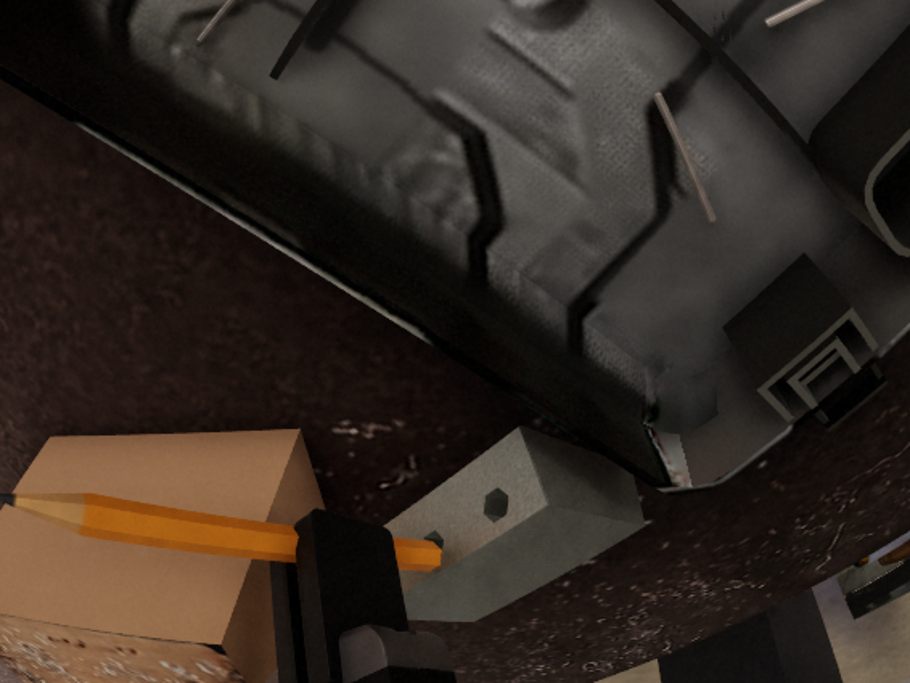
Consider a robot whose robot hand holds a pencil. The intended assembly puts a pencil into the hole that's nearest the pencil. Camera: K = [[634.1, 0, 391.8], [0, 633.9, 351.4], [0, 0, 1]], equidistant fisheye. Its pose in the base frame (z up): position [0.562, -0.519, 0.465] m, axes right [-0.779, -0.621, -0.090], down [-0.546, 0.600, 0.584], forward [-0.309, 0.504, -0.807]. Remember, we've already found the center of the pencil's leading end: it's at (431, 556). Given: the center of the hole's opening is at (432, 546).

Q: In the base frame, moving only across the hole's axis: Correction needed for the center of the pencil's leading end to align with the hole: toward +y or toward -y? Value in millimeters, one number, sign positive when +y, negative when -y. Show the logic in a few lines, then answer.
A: Move toward the bottom of the picture ≈ -2.6 mm, along [-0.30, 0.51, 0.80]
Move away from the viewer ≈ 7.5 mm, along [0.18, 0.86, -0.48]
y: -2.6 × 0.51 + 7.5 × 0.86 = 5.1 mm
So: 5.1
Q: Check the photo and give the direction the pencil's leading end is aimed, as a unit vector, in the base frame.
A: [-0.91, 0.03, -0.42]
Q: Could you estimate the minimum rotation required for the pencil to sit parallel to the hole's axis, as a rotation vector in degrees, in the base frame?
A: [-1, 4, 2]
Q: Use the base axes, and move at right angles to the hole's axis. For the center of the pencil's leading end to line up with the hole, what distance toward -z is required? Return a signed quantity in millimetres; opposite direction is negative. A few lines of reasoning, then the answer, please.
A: Move toward the bottom of the picture ≈ -2.6 mm, along [-0.30, 0.51, 0.80]
Move away from the viewer ≈ 7.5 mm, along [0.18, 0.86, -0.48]
z: -2.6 × 0.8 + 7.5 × -0.48 = -5.7 mm
So: 5.7
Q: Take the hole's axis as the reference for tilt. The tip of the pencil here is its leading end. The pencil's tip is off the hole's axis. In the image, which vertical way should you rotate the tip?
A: Down
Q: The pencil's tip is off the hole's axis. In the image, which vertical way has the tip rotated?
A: Up
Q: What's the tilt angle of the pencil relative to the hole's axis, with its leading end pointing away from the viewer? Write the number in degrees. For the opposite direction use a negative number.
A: 4
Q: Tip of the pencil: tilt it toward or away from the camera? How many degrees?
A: Toward, 4°
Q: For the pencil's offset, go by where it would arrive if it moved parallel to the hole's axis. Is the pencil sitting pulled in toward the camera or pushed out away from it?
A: Pulled in toward the camera, 7.5 mm.
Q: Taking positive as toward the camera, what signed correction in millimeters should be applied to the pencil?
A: -7.5 mm
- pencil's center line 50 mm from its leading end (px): (261, 540)
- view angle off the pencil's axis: 43°
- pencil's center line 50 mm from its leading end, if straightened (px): (255, 527)
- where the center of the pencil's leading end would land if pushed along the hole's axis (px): (450, 558)
